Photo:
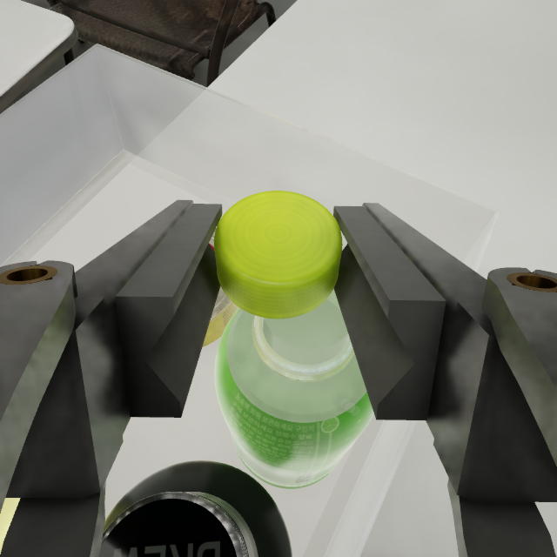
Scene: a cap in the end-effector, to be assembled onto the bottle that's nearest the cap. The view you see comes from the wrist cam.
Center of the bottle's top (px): [309, 304]
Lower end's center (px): [277, 266]
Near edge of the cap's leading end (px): [271, 319]
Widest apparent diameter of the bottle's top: 96 px
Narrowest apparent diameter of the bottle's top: 85 px
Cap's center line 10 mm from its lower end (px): [278, 241]
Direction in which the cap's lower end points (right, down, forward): [-0.01, 0.57, 0.82]
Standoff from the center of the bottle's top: 11 mm
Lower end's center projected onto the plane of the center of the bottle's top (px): [277, 287]
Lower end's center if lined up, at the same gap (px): [312, 284]

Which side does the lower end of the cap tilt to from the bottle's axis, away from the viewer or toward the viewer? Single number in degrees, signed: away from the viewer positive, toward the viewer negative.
-5

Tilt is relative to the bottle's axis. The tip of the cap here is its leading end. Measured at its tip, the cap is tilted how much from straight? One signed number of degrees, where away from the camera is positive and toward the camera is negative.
-5°

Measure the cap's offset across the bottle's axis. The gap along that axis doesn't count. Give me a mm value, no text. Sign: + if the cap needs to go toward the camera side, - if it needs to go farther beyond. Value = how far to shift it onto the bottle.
4

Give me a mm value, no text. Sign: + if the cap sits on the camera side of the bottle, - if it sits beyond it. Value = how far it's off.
-4

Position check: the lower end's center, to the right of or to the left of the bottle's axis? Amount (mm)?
Left, 9 mm
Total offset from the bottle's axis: 10 mm
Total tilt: 5°
